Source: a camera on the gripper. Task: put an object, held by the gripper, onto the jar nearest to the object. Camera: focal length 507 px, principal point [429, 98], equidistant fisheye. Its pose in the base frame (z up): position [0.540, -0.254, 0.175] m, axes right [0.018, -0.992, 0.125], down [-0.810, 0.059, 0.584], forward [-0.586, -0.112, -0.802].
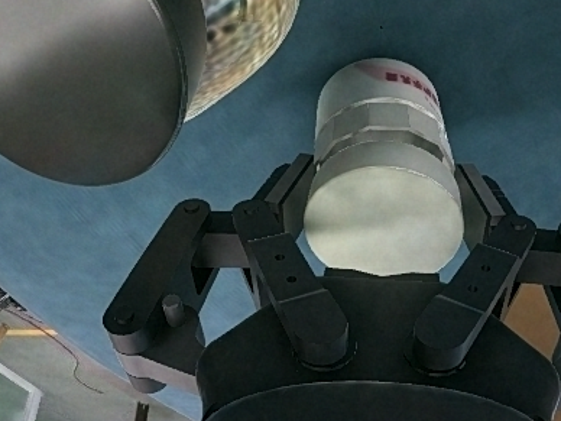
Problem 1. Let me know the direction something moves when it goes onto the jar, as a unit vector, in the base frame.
[0.00, 0.00, -1.00]
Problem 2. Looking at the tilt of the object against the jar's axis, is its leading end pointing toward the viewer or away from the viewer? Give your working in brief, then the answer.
If it were straight, the object would be seen about 48° from end-on
It's seen about 39° from end-on
Its tail end leans 48 - 39 = 9° toward the viewer, so its leading end points away from the viewer
Final answer: Away
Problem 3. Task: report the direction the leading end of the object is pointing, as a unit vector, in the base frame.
[-0.15, -0.09, -0.99]
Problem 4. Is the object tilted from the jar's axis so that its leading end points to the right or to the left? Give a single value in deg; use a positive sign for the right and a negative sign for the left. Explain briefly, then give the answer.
Leading end at [384, 202]
10 mm back along its center line: [383, 221]
If it were straight, that would be at [386, 224]
The difference has a component of 2.5 px to the left
At about 2.92 px/mm, that's 2.5 / 2.92 = 0.9 mm
Its tail end leans asin(0.9 / 10) = 5° that way, so its leading end points to the right
Final answer: 5
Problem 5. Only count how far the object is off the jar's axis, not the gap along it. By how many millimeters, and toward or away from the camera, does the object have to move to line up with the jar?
4.4 mm toward the camera.
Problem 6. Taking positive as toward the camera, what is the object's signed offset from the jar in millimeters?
-4.4 mm
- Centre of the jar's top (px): [383, 180]
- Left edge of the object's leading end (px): [310, 204]
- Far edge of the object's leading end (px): [388, 255]
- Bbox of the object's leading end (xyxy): [310, 139, 459, 255]
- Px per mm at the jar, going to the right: 2.8
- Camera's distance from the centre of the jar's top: 18.4 cm
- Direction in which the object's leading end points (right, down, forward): [-0.04, -0.46, 0.89]
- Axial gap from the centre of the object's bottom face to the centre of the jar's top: 6.8 mm
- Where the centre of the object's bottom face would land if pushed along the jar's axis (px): [383, 189]
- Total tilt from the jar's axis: 10 deg
